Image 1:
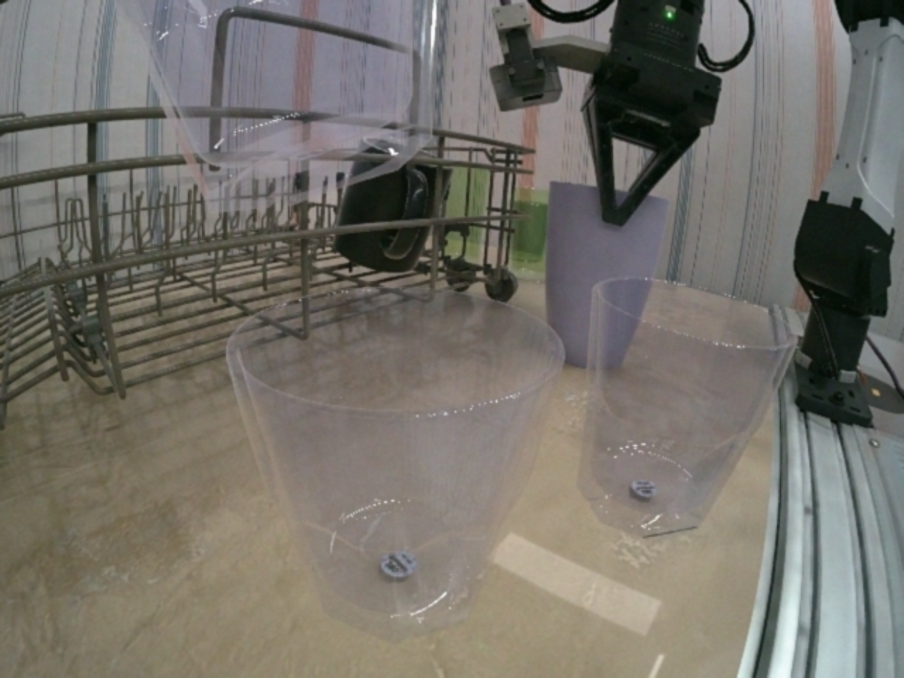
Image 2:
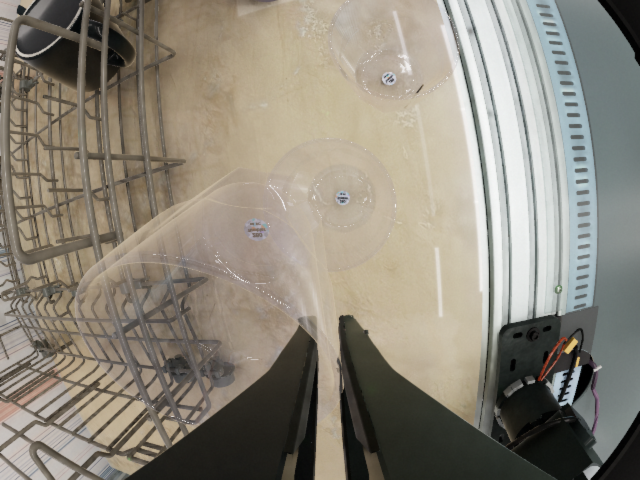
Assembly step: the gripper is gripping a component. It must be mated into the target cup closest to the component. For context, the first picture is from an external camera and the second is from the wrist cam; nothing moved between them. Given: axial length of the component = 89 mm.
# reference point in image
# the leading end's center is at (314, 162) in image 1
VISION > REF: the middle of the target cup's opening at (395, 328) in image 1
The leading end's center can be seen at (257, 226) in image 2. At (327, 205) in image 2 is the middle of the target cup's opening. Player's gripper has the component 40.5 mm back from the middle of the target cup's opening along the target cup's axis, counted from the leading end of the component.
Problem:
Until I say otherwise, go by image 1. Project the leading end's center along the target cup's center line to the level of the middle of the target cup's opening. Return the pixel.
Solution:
(316, 305)
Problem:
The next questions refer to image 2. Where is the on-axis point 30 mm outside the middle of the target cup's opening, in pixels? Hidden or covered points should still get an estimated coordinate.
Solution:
(318, 210)
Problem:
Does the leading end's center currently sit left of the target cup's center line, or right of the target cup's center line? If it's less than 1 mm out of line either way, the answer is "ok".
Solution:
Left
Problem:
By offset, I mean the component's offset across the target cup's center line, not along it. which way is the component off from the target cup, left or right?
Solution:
left
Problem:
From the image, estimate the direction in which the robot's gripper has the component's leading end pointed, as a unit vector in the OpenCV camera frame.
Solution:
[0.04, -0.51, 0.86]
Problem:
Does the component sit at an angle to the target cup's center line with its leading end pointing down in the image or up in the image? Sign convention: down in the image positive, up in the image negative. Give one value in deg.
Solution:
-20
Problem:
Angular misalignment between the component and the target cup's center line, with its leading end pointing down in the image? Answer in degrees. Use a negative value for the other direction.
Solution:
-20
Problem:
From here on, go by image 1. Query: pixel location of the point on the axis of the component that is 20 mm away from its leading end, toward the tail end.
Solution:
(298, 93)
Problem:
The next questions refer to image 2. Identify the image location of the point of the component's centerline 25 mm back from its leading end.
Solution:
(245, 253)
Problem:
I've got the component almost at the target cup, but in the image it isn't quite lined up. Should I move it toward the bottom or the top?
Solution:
top
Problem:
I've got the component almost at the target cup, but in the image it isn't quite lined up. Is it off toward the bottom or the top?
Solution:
bottom
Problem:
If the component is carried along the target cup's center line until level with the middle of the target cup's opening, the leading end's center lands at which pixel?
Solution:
(281, 217)
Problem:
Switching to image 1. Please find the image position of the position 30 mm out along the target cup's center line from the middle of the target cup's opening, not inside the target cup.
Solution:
(397, 206)
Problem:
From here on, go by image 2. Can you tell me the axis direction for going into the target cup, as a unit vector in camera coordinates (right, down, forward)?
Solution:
[0.18, -0.19, 0.97]
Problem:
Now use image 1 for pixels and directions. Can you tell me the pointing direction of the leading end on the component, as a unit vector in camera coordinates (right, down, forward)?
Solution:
[0.11, 0.76, 0.63]
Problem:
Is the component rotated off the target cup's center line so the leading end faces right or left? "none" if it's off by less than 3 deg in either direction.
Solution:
Right
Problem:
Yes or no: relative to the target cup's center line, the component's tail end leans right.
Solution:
No
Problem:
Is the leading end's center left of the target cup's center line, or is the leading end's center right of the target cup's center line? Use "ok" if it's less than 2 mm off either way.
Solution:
Left
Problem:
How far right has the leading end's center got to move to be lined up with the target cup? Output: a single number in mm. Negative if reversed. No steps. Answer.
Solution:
21
